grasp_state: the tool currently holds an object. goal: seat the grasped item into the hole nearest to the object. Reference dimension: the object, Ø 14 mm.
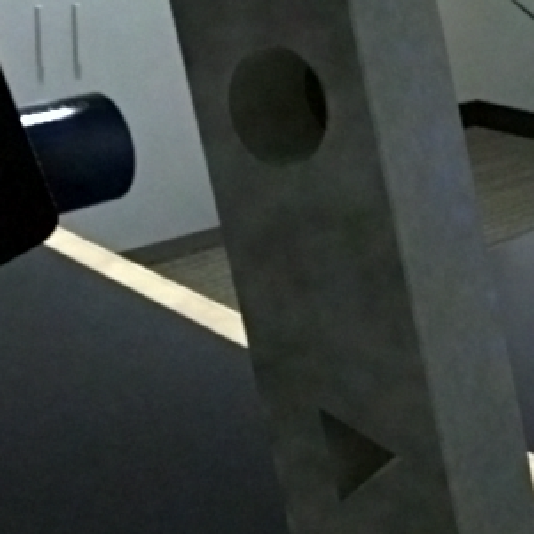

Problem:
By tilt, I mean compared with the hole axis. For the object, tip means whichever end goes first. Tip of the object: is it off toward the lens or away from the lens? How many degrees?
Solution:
Toward the lens, 14°
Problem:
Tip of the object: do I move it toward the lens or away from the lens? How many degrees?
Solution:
Away from the lens, 14°
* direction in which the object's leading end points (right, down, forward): [0.70, -0.21, 0.68]
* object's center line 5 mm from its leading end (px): (74, 152)
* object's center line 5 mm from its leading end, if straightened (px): (80, 152)
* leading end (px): (110, 144)
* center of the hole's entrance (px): (276, 107)
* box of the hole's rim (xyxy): [228, 45, 327, 168]
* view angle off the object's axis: 63°
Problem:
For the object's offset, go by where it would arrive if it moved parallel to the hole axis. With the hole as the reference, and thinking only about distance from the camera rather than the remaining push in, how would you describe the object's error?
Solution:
Further from the camera than the target
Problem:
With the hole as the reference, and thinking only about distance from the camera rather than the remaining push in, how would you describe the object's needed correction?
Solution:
Closer to the camera
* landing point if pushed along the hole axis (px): (243, 110)
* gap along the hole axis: 26.5 mm
